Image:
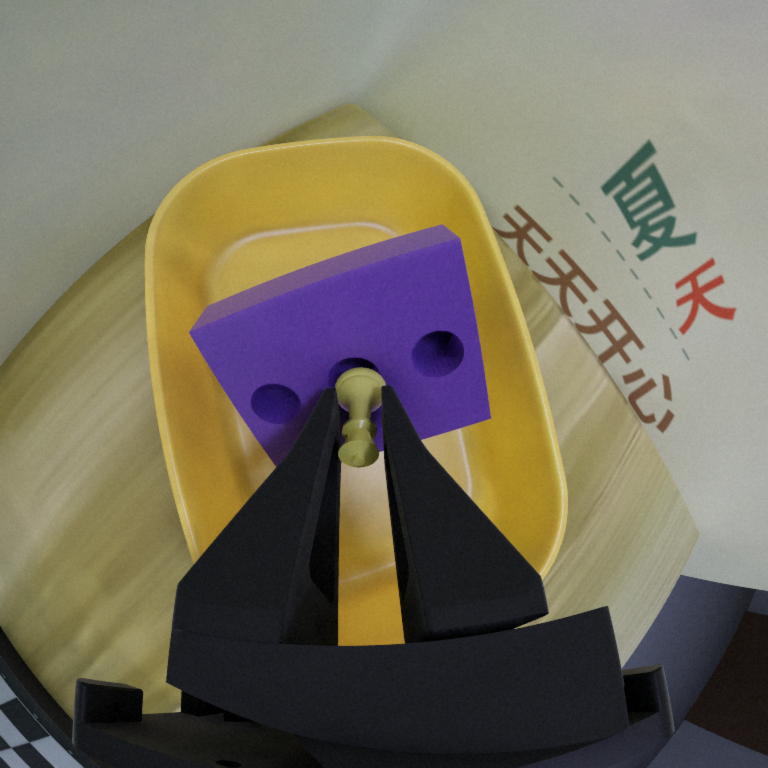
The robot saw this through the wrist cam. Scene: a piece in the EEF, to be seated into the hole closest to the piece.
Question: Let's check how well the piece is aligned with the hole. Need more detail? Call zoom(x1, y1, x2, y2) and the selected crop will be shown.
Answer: zoom(270, 330, 440, 500)
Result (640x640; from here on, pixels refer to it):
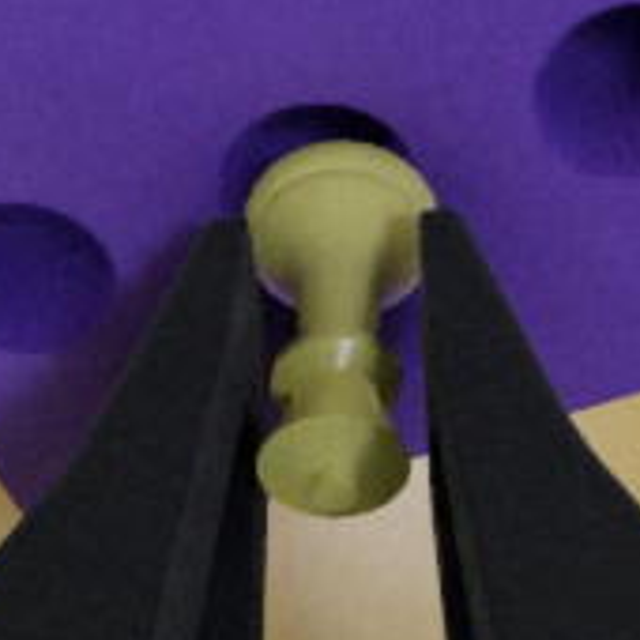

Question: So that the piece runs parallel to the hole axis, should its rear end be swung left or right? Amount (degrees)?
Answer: 3.5° right

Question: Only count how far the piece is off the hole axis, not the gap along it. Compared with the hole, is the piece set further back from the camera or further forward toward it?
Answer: Further back

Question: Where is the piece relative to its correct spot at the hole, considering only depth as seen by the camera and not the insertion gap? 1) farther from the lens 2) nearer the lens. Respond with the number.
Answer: 1

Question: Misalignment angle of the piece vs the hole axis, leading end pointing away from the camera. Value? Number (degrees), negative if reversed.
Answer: -0.4
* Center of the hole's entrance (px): (316, 190)
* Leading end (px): (341, 217)
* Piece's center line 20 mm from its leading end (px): (341, 367)
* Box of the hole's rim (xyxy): [215, 103, 417, 269]
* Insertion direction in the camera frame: [-0.11, -0.58, 0.81]
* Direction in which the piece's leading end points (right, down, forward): [-0.05, -0.59, 0.81]
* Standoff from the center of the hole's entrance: 1.9 mm
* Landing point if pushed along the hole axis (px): (340, 205)
